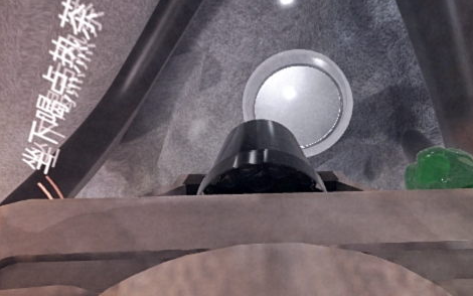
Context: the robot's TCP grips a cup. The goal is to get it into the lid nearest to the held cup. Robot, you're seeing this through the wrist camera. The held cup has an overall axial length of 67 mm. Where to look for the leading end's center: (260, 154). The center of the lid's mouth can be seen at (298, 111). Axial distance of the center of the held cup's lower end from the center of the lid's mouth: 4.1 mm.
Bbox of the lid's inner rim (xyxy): [250, 62, 345, 153]

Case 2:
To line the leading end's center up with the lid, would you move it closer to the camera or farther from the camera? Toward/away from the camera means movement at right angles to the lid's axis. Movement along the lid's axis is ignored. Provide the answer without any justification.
Closer

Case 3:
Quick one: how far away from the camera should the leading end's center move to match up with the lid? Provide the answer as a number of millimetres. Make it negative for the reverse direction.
-24.9
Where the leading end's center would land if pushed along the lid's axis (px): (260, 151)

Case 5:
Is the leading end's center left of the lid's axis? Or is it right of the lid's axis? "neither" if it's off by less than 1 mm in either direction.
Left
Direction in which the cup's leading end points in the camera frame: [-0.05, -0.49, 0.87]

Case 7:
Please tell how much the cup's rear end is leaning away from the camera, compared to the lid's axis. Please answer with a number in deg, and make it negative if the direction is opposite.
-0.8

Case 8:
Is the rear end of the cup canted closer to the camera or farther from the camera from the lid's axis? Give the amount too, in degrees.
Closer, 0.8°

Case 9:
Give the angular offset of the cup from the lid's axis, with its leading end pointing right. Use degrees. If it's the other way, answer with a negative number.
-1.1
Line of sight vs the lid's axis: 22.6°
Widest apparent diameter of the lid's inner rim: 97 px
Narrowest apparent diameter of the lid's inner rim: 89 px
